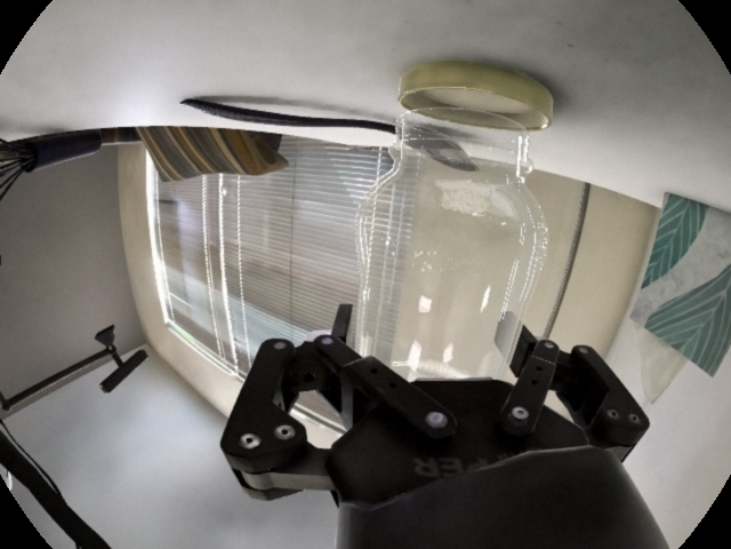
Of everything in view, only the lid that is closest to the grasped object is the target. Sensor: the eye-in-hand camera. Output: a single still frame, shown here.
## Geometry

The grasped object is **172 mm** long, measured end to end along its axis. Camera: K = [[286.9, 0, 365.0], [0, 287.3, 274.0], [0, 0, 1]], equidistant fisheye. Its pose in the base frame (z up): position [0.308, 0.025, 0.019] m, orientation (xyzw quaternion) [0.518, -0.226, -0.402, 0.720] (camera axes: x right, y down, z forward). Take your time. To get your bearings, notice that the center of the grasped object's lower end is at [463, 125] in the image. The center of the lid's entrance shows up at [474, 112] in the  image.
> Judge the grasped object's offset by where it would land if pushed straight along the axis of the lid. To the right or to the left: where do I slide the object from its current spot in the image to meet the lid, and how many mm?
To the right, 4.6 mm

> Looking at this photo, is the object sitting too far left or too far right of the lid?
It's sitting too far left.

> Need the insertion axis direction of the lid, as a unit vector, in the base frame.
[0.00, 0.00, -1.00]

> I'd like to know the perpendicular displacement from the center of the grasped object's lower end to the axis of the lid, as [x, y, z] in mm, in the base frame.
[6.6, 1.4, 0.0]

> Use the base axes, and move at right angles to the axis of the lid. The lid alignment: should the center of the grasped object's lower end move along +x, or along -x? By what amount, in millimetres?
6.6 mm +x

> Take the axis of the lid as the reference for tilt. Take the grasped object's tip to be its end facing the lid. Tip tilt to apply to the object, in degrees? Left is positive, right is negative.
-2°

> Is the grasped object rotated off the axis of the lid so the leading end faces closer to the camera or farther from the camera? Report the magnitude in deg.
3 degrees farther

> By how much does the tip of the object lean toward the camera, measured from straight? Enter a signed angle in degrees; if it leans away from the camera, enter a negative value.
-3°

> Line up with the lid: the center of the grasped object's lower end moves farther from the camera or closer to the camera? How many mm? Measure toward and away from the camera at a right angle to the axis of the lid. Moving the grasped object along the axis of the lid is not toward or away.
5.0 mm closer

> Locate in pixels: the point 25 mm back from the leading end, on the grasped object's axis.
[459, 180]

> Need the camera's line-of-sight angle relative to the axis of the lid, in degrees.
76

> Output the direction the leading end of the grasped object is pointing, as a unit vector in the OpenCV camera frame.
[0.07, -0.95, -0.30]

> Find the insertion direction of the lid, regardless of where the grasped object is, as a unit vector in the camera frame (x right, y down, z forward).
[0.09, -0.93, -0.36]

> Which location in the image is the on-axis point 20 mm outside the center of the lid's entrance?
[470, 157]

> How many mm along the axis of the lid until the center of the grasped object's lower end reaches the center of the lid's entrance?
5.9 mm

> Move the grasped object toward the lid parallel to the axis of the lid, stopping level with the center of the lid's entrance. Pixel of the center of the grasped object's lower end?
[464, 113]
